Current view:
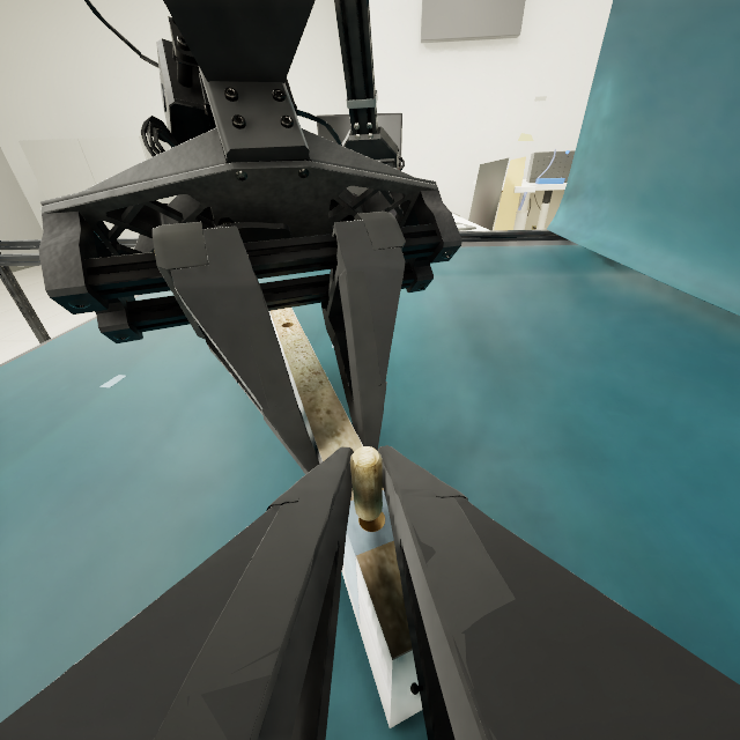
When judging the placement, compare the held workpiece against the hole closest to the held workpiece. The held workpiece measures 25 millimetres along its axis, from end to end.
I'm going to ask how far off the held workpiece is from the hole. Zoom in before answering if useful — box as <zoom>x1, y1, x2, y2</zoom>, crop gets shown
<zoom>330, 430, 460, 560</zoom>
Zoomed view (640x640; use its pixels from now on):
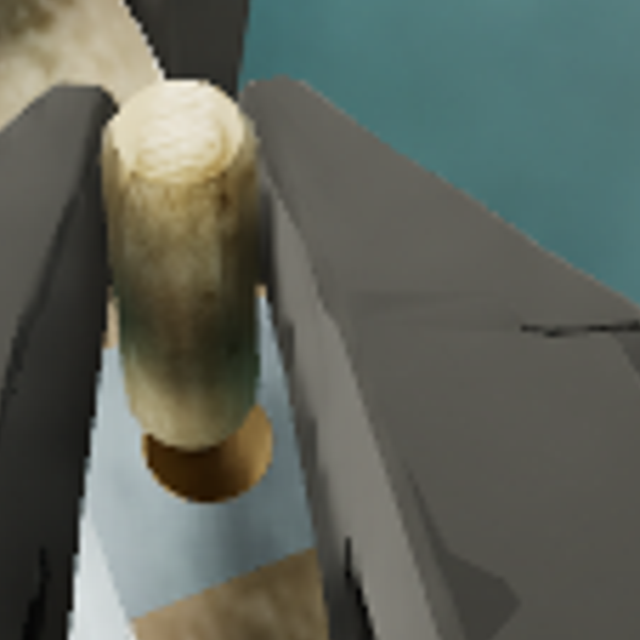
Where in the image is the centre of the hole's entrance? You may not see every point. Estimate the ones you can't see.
[207, 440]
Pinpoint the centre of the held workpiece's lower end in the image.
[192, 396]
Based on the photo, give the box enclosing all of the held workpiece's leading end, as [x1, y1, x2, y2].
[125, 334, 259, 462]
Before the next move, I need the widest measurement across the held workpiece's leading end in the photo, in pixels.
134 px
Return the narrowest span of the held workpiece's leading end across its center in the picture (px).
126 px
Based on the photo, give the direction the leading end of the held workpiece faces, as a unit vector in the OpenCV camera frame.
[0.03, 0.79, 0.61]
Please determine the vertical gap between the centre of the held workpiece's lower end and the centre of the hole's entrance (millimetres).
4.8 mm
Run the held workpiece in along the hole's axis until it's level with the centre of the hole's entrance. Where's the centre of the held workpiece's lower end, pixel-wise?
[194, 446]
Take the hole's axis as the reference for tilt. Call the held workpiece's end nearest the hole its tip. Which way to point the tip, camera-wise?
Toward the camera.
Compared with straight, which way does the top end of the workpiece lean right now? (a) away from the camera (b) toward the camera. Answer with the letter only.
b
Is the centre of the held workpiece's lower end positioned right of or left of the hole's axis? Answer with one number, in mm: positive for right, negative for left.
-0.8
